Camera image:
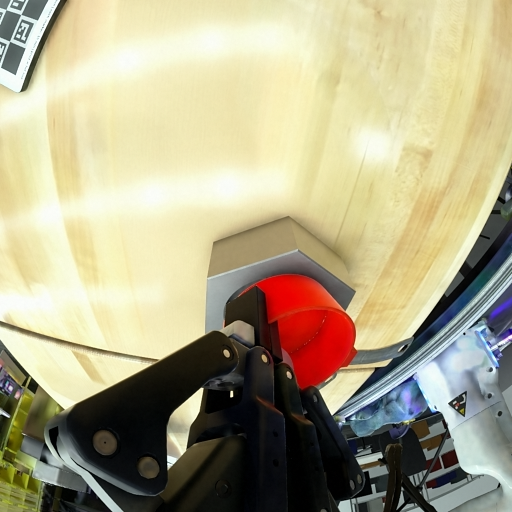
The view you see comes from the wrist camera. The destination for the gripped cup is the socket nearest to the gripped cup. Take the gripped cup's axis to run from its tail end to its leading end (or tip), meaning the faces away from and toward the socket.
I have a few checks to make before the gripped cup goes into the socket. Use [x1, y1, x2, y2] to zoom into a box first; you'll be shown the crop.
[180, 200, 370, 390]
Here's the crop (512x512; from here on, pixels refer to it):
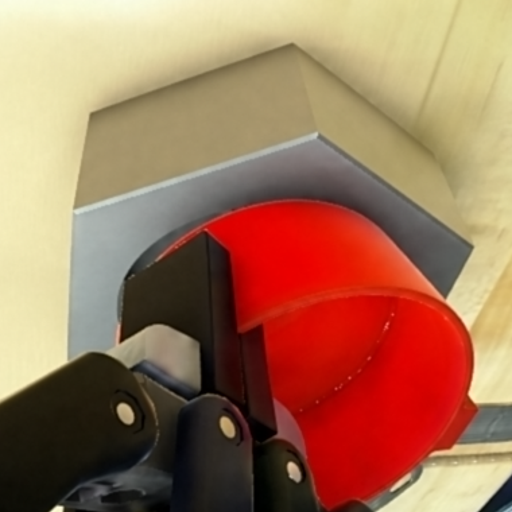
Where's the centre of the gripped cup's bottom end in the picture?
(263, 324)
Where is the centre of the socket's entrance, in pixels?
(261, 313)
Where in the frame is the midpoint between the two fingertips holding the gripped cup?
(191, 278)
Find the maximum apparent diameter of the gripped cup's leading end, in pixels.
293
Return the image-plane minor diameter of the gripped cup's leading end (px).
209
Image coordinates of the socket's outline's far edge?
(270, 392)
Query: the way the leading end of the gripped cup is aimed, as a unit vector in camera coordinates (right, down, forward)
[-0.24, -0.44, 0.86]
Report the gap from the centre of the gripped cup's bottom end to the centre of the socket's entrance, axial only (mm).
9
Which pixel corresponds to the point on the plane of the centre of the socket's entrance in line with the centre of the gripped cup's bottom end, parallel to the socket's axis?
(260, 295)
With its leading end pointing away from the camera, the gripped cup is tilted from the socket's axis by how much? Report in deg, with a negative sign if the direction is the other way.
8
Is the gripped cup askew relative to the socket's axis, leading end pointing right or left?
left
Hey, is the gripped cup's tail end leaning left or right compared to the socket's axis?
right
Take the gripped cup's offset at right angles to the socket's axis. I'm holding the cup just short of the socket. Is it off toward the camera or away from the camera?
It's off toward the camera.
